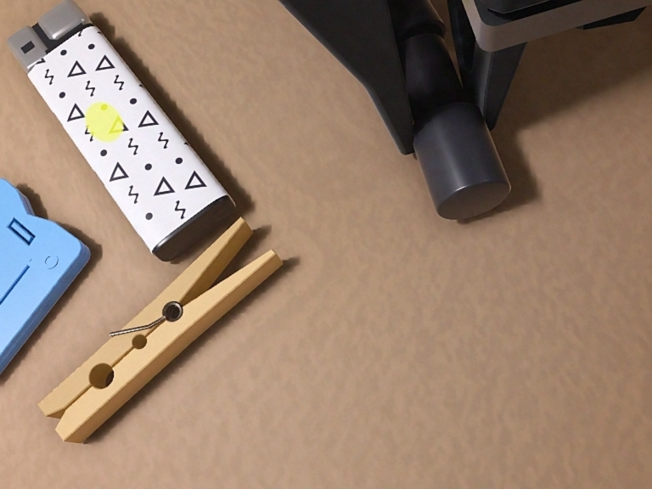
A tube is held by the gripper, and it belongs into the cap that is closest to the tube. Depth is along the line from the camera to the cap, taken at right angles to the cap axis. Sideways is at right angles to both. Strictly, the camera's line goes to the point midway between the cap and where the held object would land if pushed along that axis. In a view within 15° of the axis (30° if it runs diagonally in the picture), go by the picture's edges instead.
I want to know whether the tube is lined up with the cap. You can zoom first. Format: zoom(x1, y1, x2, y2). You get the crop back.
zoom(320, 0, 600, 280)
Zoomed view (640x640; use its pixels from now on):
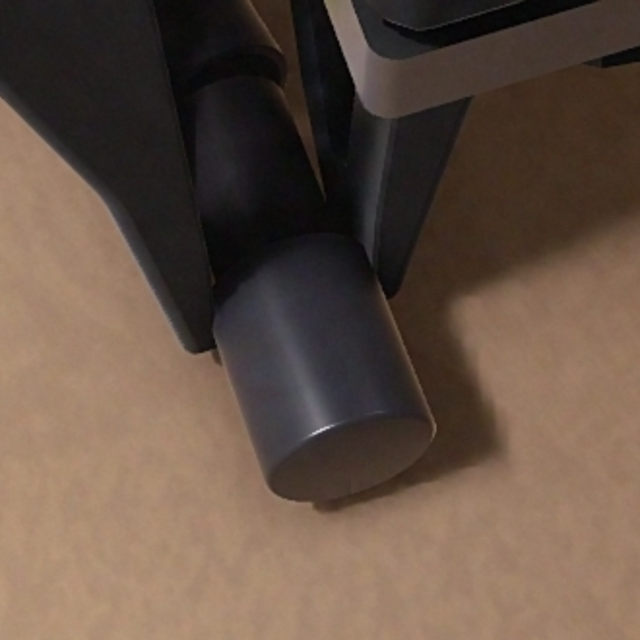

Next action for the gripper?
Swing the tube's rear end 8.8 degrees right and 4.6 degrees farther from the camera, pivoting on its leading end. Then slide it straight in.

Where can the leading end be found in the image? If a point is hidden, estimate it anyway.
(224, 118)

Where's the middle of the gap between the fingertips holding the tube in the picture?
(277, 293)

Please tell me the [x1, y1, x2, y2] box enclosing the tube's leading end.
[164, 75, 284, 158]

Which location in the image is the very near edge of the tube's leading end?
(205, 85)

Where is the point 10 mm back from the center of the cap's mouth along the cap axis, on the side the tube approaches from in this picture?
(258, 174)

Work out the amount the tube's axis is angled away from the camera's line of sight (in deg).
54.8

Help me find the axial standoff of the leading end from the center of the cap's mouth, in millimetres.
2.1

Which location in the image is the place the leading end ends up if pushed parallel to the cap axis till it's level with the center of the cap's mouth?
(216, 104)

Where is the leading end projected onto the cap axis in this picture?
(226, 120)

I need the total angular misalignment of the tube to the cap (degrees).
9.9
